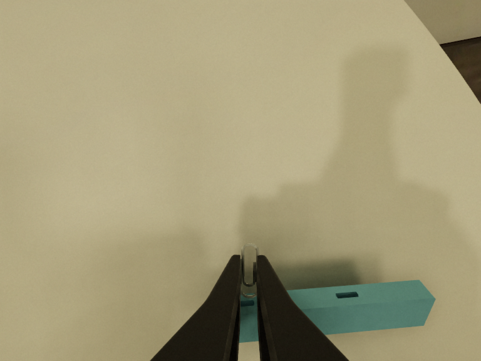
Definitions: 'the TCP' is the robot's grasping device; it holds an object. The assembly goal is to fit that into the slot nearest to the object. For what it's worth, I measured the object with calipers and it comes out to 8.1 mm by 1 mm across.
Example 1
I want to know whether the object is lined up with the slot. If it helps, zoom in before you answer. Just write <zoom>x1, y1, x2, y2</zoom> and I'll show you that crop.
<zoom>190, 250, 290, 350</zoom>
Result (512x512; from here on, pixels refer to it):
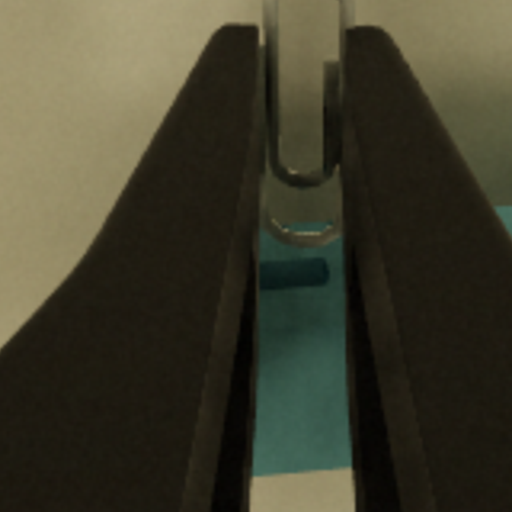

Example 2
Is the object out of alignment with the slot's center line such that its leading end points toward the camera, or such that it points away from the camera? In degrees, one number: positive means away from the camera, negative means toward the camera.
-1

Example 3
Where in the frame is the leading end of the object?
(301, 246)

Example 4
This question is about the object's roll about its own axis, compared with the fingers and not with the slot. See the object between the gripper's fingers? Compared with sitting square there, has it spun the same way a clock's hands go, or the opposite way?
It has spun the same way as a clock's hands, by 5°.

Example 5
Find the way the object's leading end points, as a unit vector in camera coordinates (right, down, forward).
[0.01, 0.89, 0.45]

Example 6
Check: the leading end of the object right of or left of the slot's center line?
right

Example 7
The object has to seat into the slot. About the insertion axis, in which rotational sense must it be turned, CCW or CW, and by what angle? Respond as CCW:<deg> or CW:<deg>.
CCW:11

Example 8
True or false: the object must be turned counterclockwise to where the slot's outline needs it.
True

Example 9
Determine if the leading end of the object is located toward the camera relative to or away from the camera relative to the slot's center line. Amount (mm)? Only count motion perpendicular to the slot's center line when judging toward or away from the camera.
2 mm away

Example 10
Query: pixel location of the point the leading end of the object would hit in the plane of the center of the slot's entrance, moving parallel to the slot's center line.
(301, 253)

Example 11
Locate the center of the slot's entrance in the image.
(270, 275)

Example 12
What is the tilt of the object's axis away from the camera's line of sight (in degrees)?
40

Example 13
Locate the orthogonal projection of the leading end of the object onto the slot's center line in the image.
(270, 268)

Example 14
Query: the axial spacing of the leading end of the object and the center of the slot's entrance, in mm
1
